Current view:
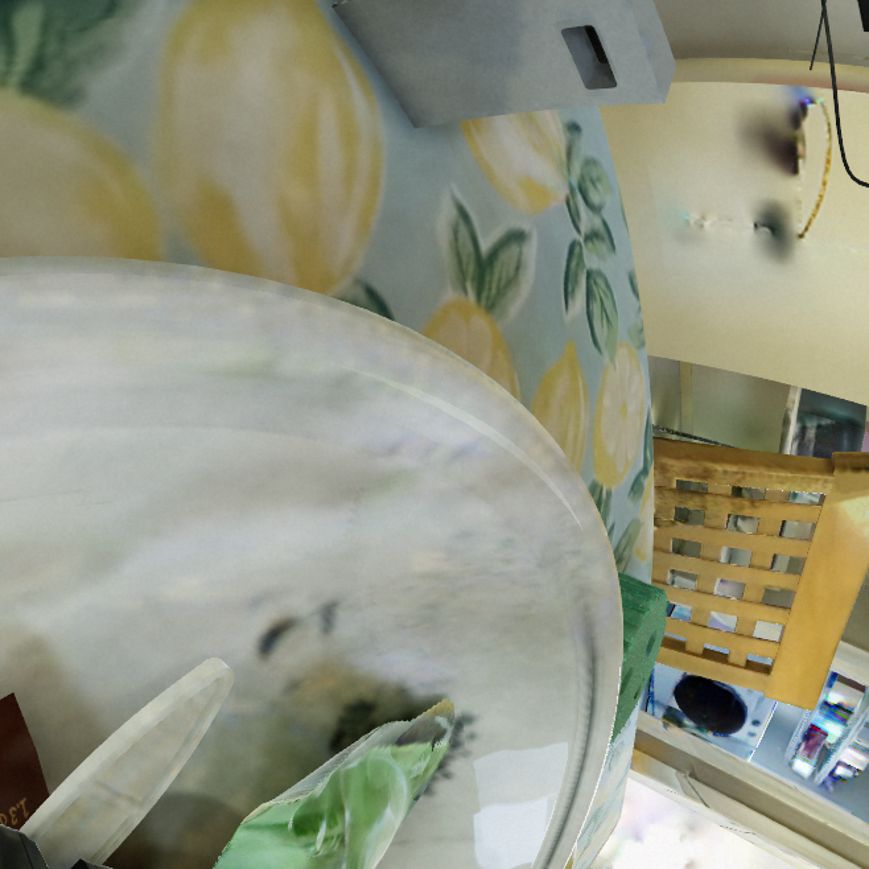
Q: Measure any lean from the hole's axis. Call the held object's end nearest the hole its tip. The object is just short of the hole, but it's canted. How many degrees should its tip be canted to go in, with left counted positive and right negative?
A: +8°
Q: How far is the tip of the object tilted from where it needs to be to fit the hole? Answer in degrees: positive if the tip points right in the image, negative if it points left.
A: +8°
